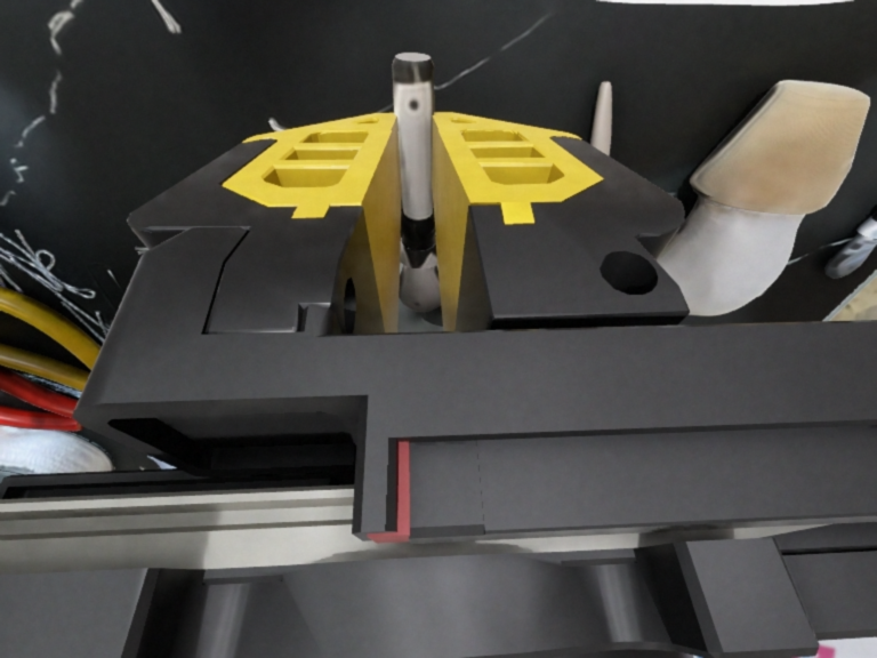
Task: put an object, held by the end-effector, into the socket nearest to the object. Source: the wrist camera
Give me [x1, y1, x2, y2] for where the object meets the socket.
[310, 150, 520, 360]
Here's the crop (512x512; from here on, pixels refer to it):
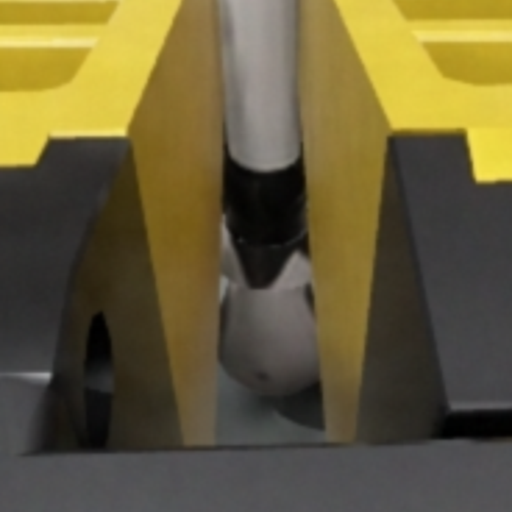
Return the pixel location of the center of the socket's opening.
[333, 406]
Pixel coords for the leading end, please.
[273, 386]
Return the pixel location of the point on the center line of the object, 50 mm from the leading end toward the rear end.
[267, 114]
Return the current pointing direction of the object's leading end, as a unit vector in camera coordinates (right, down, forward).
[-0.02, 0.56, 0.83]
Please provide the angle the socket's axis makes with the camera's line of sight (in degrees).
37 deg
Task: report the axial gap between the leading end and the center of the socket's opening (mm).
2.5 mm
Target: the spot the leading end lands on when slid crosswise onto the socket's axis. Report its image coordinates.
[334, 396]
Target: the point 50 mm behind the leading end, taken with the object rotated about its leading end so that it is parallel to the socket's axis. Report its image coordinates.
[271, 109]
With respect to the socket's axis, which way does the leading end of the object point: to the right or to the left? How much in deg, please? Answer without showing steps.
0 deg
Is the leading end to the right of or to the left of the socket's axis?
Left
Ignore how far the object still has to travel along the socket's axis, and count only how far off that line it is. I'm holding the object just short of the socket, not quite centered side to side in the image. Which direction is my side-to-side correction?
Rightward.
